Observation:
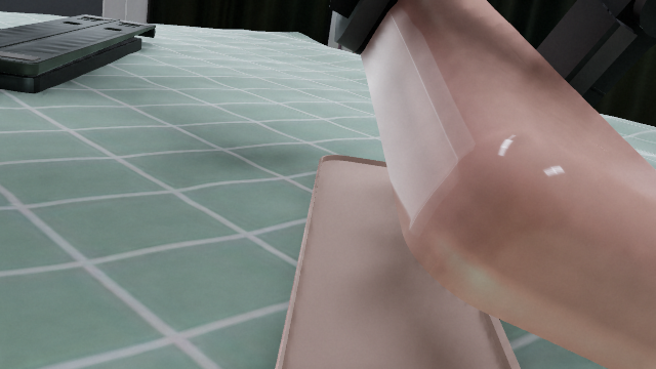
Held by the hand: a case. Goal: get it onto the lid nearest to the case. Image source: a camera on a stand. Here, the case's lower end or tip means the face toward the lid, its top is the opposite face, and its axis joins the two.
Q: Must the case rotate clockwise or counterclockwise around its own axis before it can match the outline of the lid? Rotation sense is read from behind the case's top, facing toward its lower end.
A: clockwise
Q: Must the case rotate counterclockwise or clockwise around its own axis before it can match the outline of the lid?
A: clockwise
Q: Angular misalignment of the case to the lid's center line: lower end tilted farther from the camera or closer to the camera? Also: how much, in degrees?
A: 7° farther
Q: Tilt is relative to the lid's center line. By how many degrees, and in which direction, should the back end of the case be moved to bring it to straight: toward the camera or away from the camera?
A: 7°, away from the camera
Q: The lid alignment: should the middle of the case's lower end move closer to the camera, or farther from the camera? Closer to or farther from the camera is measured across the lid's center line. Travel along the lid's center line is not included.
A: closer
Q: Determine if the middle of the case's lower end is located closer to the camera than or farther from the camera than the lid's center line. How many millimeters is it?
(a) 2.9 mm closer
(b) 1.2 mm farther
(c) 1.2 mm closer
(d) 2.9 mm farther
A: d
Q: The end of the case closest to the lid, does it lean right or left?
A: It leans left.
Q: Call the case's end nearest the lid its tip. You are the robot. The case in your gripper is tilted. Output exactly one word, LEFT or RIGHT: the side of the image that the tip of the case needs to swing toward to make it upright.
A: RIGHT
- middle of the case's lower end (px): (430, 86)
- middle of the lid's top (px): (392, 250)
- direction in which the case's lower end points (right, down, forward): [-0.50, 0.77, 0.40]
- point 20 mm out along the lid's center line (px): (406, 179)
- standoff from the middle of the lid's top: 44.8 mm
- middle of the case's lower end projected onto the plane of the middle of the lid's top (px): (399, 247)
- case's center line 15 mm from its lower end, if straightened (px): (442, 26)
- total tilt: 24°
